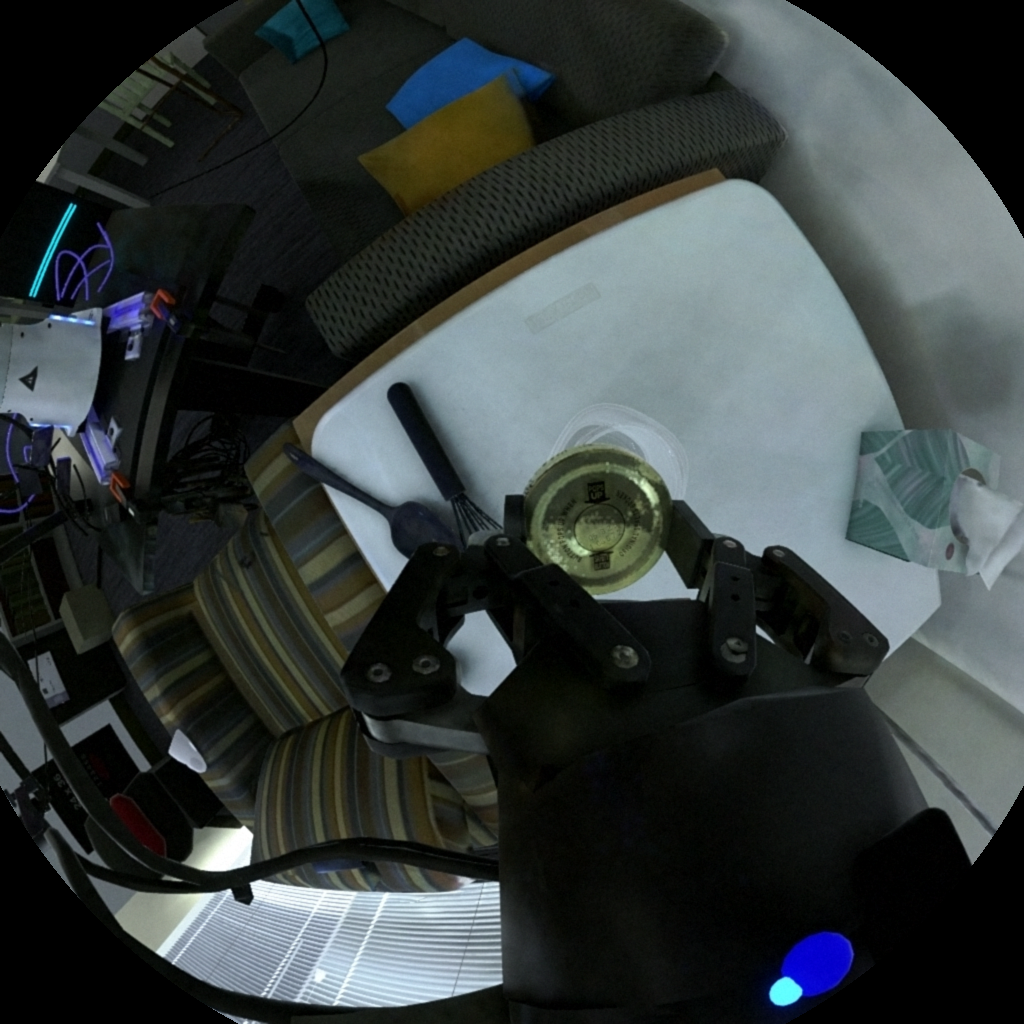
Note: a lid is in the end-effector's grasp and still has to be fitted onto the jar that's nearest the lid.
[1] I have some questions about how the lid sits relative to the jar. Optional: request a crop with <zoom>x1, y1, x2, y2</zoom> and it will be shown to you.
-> <zoom>410, 360, 730, 680</zoom>
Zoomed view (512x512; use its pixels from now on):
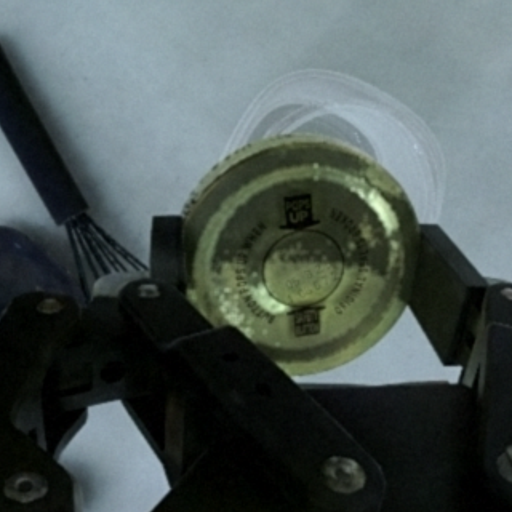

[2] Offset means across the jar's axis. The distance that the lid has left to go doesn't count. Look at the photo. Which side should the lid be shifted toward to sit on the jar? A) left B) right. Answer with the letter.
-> B

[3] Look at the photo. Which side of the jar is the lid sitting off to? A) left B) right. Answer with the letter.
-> A

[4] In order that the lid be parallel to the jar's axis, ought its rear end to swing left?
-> Yes

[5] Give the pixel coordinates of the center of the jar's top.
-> (347, 200)

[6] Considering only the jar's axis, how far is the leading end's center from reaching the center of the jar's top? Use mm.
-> Can't tell exactly from nearly end-on: probably 7 to 28 mm. A side view would help.

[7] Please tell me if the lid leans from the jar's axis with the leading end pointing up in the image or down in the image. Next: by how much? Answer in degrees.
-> 13.3 deg up

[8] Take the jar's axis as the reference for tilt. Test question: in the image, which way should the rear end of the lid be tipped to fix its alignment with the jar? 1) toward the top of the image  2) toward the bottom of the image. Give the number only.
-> 1

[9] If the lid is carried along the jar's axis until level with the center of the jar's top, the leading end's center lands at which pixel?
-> (289, 243)

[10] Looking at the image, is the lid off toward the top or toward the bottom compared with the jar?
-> It's off toward the bottom of the image.

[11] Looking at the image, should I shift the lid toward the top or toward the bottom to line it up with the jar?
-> Shift it toward the top of the image.

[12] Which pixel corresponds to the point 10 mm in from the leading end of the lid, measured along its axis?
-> (302, 268)

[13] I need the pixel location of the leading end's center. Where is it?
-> (294, 253)

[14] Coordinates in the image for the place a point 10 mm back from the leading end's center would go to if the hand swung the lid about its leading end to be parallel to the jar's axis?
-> (297, 259)

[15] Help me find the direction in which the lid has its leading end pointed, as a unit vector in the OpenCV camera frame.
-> [-0.01, -0.37, 0.93]

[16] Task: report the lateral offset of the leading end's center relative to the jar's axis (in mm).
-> 21.4
